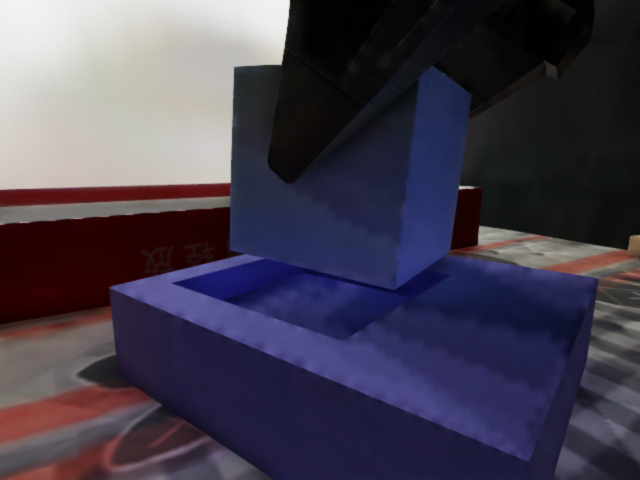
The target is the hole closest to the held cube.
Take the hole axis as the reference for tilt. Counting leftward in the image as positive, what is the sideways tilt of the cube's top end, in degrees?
-4°
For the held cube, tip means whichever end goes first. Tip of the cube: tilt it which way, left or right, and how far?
4° to the right
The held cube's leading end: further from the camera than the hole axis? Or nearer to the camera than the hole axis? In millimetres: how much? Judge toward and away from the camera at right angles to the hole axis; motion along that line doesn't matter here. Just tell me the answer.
Further, 21.0 mm
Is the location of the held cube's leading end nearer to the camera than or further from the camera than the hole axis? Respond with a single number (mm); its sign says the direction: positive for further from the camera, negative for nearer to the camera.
21.0
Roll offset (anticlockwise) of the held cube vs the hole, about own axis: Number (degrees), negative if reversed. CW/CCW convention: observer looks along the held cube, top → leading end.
7
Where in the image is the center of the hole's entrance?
[316, 279]
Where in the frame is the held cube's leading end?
[346, 251]
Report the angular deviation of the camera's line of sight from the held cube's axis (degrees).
76°
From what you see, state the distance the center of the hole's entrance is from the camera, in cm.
13.1 cm
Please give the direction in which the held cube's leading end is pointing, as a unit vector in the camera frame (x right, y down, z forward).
[-0.07, 0.97, 0.21]
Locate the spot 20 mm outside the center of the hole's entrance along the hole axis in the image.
[316, 216]
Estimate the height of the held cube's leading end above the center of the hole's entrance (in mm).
4.1 mm
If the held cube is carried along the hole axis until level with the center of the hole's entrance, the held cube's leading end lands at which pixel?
[346, 262]
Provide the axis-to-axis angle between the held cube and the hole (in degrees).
4°
